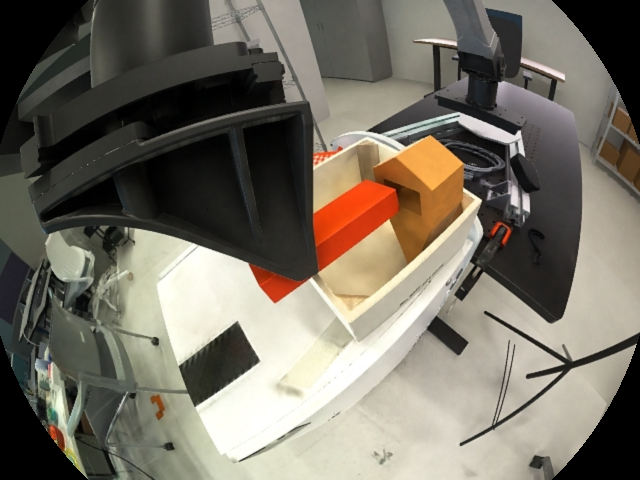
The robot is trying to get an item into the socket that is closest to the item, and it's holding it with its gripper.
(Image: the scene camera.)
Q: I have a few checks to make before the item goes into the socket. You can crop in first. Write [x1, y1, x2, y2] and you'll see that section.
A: [290, 130, 430, 270]
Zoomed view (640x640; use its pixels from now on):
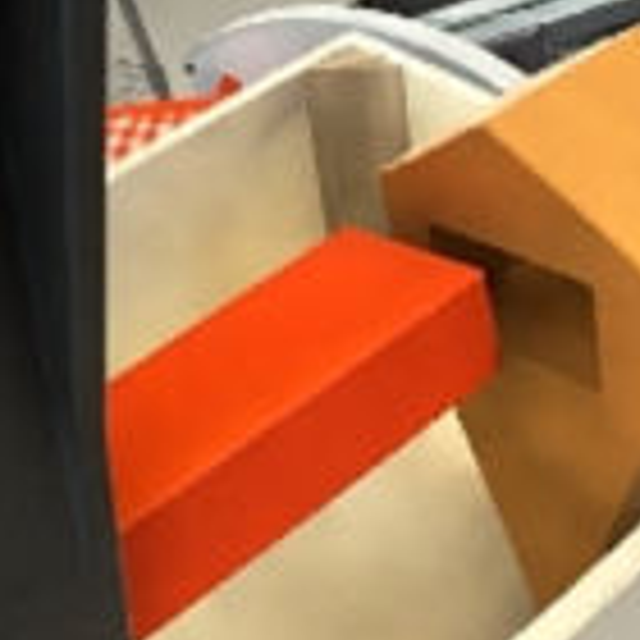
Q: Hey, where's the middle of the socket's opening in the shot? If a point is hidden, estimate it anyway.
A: (513, 304)
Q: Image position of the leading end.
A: (423, 293)
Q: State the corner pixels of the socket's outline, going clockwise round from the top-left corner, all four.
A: (426, 220), (593, 286), (602, 395), (447, 320)
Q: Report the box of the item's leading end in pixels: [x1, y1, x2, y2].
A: [346, 223, 505, 370]
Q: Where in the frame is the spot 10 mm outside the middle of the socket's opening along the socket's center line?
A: (464, 343)
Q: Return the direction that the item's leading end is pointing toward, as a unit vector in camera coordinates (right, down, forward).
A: [0.80, -0.56, 0.21]
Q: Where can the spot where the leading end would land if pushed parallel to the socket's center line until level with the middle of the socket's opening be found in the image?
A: (453, 272)
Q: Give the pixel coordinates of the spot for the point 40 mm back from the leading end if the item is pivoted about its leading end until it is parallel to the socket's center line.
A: (199, 456)
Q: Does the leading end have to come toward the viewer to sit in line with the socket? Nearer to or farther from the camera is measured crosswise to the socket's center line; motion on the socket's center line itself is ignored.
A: Yes
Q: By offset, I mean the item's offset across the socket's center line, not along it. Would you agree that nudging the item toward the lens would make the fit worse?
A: No
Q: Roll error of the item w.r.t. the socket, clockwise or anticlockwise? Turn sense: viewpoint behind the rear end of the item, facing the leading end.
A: Anticlockwise
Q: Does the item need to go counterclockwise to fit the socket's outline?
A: No
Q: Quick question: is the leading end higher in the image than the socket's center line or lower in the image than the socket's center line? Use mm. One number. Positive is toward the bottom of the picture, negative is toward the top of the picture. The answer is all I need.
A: -8.6
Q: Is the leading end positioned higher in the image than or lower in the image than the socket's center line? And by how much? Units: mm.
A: Higher, 8.6 mm
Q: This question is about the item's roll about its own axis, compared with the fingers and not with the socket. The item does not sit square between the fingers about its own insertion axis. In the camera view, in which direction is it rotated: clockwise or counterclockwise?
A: Clockwise
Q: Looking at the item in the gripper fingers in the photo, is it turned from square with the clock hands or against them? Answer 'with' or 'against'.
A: with
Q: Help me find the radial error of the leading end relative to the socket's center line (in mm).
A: 11.3 mm
